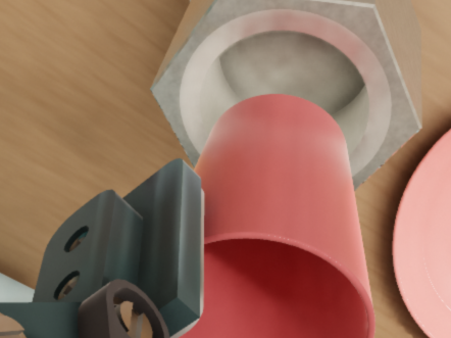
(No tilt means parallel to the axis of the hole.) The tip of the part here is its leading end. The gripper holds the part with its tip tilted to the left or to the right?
The tip is tilted to the left.
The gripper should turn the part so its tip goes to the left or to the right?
So the tip goes to the right.
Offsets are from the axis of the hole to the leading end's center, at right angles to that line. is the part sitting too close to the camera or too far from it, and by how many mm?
too far from the camera, 7.0 mm
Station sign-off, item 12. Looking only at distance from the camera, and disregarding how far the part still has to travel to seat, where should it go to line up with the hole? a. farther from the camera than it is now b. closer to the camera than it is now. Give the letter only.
b
